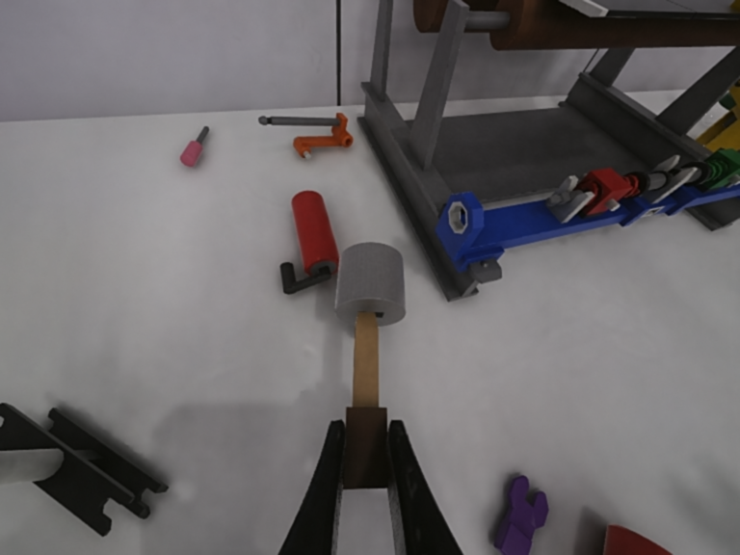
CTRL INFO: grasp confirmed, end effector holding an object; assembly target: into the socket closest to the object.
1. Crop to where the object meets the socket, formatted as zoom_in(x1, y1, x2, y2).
zoom_in(300, 260, 430, 390)
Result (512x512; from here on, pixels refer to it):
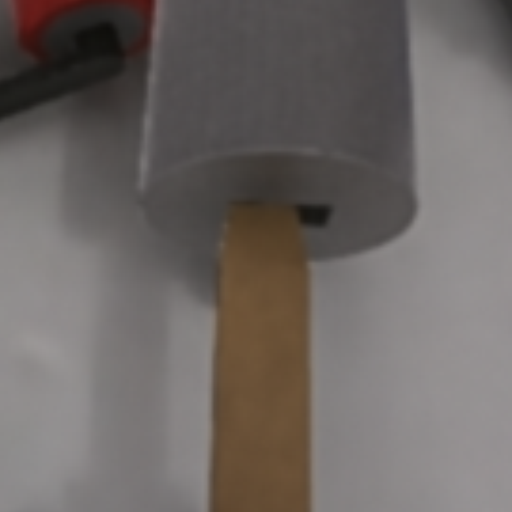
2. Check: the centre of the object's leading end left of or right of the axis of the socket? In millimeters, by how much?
Left, 2.2 mm
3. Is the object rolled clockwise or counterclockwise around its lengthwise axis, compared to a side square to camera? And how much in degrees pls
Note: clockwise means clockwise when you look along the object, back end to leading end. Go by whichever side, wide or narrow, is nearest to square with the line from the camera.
Clockwise, 7 degrees
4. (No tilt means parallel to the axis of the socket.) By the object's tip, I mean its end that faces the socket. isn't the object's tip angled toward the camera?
yes
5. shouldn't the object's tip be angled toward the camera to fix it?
no
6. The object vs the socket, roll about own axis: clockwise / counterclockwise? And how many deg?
Clockwise, 3 degrees
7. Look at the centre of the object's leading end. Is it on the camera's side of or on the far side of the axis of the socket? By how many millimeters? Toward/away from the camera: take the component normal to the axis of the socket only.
Camera's side, 7.9 mm
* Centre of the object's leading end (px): x=263, y=205
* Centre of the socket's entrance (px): x=278, y=214
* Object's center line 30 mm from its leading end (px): x=260, y=438
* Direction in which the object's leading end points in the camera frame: [0.01, -0.90, 0.45]
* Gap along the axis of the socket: 2.2 mm
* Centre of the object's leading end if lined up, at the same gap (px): x=278, y=228
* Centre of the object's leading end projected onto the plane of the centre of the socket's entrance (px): x=263, y=190
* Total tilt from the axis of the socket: 5 degrees
